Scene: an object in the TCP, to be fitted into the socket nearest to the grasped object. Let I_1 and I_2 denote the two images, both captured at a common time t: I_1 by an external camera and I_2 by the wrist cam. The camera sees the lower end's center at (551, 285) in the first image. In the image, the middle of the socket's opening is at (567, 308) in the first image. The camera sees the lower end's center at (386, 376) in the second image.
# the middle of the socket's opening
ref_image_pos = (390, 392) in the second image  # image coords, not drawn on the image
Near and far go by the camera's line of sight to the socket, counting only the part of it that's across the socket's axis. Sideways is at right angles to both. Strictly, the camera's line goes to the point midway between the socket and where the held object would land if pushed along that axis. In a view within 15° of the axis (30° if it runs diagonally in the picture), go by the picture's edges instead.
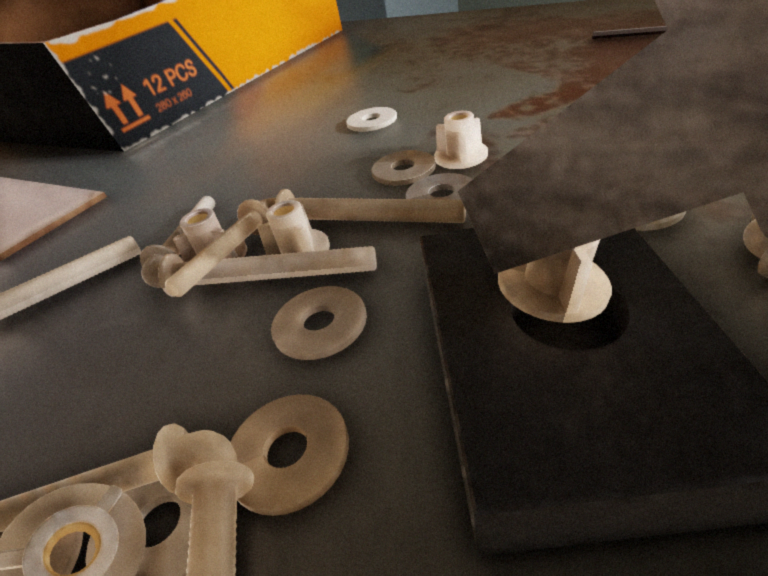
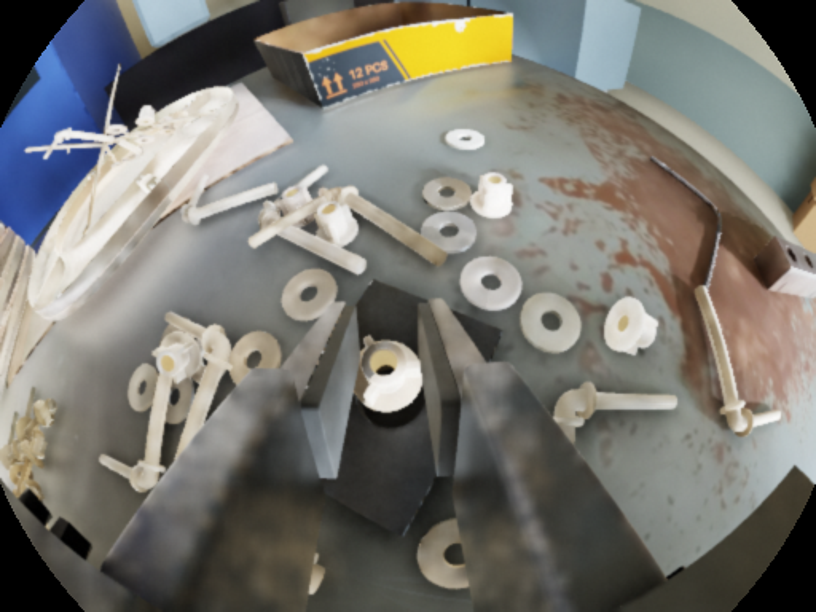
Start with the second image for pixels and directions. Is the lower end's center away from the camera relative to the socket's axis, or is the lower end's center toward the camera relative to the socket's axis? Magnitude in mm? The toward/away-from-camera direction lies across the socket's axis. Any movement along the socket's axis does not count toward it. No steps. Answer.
4.2 mm away
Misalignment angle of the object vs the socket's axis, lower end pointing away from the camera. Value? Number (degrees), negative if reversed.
7
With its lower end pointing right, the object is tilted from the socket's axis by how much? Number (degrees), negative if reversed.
-4
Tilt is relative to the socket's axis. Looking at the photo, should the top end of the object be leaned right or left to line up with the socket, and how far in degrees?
Left, 4°
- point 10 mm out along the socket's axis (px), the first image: (572, 274)
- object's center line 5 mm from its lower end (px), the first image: (556, 268)
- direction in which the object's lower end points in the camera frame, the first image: [0.02, 0.75, 0.66]
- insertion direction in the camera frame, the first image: [0.17, 0.75, 0.64]
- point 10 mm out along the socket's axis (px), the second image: (385, 384)
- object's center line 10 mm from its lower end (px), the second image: (385, 369)
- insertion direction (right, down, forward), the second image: [0.10, 0.49, 0.86]
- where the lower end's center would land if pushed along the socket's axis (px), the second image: (388, 379)
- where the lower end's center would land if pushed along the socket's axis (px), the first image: (550, 299)
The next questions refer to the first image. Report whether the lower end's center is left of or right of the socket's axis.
left
